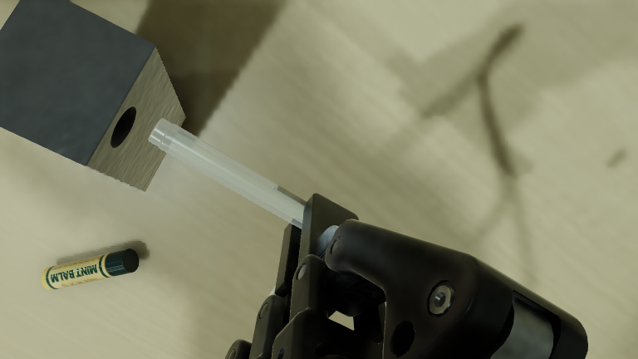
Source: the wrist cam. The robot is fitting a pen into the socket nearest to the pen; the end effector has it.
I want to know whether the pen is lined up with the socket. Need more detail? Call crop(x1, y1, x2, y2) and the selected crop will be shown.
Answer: crop(90, 30, 290, 230)
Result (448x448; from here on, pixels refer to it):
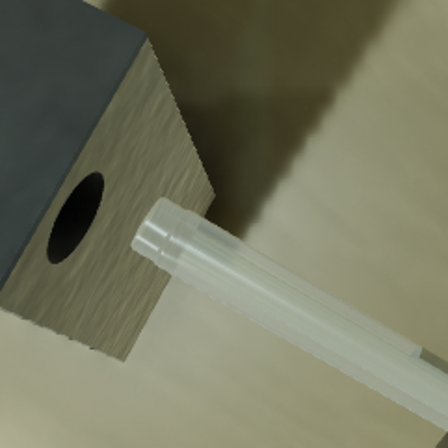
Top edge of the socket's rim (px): [100, 172]
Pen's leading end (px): [146, 221]
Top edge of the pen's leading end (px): [162, 196]
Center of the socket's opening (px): [76, 218]
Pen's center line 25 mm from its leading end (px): [286, 303]

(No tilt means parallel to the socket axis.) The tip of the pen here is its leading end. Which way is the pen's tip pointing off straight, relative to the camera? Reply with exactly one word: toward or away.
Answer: toward

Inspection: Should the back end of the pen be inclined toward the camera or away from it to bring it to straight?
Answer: The back end should be inclined 9° toward the camera.
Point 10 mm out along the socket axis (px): [135, 246]
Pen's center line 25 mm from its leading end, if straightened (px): [292, 292]

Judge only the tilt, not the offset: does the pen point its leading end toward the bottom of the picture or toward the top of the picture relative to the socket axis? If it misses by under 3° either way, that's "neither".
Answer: Up
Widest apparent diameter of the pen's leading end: 61 px
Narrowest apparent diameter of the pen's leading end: 7 px
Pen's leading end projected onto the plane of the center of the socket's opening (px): [83, 191]

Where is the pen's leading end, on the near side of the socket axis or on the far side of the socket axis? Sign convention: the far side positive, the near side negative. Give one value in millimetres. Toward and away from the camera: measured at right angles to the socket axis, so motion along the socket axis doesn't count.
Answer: -2.6
